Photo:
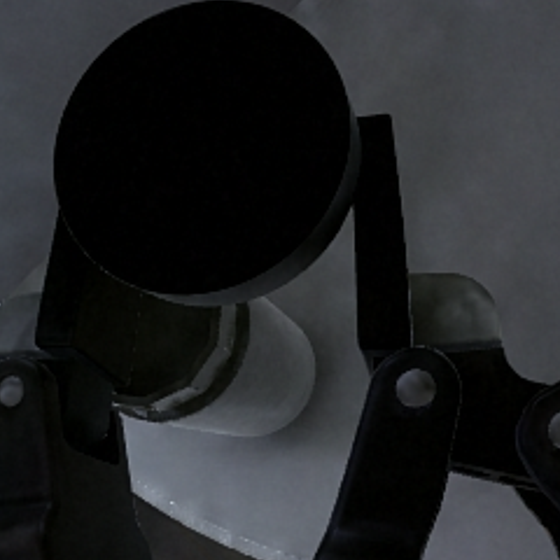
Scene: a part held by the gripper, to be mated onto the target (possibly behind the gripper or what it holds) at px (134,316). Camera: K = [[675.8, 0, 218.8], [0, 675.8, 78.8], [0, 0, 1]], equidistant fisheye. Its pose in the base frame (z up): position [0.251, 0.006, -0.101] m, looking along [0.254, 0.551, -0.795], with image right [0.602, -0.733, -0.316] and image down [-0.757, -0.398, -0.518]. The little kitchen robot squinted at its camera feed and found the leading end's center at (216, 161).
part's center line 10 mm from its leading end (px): (193, 137)
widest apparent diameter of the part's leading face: 288 px
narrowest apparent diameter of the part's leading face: 256 px
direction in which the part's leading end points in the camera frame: [0.31, 0.45, 0.84]
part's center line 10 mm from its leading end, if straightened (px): (193, 132)
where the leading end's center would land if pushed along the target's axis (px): (276, 240)

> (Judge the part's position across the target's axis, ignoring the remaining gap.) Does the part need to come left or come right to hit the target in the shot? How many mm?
Left, 31.1 mm

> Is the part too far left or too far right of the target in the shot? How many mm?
Right, 31.1 mm

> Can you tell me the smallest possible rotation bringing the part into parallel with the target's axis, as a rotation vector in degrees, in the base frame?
[-3, 4, 0]

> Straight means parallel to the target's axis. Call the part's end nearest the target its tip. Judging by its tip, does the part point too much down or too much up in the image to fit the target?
up

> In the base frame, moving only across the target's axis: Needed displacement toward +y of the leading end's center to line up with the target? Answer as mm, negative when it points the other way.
15.1

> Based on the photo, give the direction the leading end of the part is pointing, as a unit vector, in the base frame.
[0.06, 0.05, -1.00]

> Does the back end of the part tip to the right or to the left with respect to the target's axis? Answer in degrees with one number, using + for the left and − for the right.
0

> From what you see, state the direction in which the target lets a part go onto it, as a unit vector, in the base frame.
[0.00, 0.00, -1.00]

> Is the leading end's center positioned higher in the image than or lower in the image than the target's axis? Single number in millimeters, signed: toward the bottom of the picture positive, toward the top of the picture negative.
-14.1

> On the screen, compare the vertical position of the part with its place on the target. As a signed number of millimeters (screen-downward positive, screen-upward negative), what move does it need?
+14.1 mm
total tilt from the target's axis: 5 deg
